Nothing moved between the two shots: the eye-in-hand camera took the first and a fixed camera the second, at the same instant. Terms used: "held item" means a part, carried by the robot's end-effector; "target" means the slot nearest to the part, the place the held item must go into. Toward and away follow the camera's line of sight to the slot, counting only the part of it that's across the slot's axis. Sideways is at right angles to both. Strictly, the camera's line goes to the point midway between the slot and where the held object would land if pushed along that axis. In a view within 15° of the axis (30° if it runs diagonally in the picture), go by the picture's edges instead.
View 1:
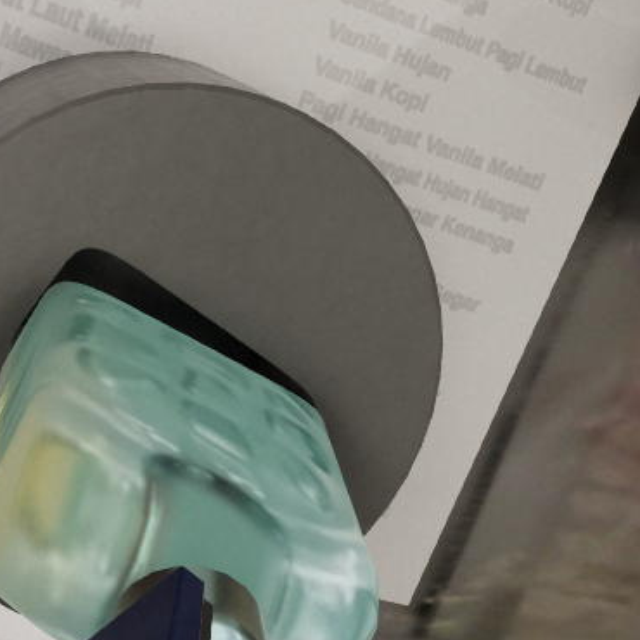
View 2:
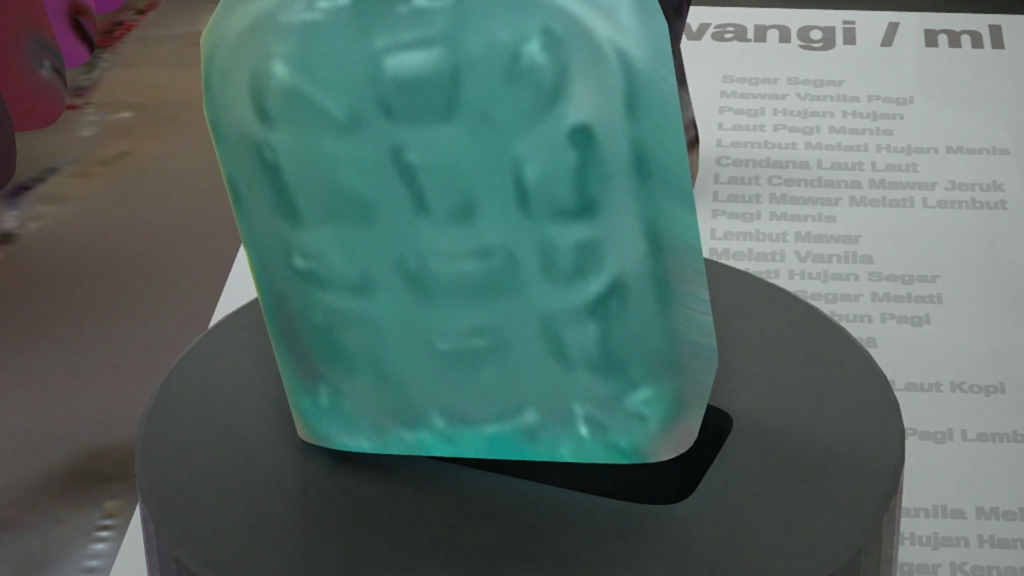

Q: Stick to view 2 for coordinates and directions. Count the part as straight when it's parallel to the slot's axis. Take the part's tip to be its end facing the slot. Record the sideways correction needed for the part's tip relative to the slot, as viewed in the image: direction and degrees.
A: Left, 8°
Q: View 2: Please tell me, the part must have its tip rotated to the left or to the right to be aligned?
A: To the left.
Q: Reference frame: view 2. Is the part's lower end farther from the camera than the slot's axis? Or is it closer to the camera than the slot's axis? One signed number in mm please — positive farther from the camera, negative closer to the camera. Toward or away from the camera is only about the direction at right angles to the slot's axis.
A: -2
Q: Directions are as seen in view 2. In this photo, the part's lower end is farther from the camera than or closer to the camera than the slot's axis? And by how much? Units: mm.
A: Closer, 2 mm
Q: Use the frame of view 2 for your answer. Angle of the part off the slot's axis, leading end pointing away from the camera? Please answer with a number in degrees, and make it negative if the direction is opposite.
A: 6
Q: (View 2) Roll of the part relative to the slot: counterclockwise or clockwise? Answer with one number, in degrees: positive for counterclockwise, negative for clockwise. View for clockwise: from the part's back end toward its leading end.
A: 8
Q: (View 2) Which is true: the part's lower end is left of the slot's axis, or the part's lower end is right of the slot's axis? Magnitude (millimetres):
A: Left, 1 mm
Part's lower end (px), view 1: (163, 399)
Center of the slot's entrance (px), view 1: (168, 380)
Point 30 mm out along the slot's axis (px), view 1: (205, 438)
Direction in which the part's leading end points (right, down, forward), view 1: [-0.04, -0.40, 0.92]
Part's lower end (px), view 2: (508, 401)
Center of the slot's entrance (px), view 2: (519, 418)
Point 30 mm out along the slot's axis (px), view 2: (514, 241)
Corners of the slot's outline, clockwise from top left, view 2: (376, 331), (745, 409), (680, 515), (291, 426)
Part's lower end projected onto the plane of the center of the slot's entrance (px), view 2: (509, 427)
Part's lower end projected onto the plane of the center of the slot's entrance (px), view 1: (158, 391)
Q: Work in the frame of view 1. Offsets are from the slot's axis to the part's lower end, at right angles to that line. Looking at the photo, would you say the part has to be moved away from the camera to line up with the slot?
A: No
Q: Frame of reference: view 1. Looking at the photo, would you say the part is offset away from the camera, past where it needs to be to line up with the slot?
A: Yes
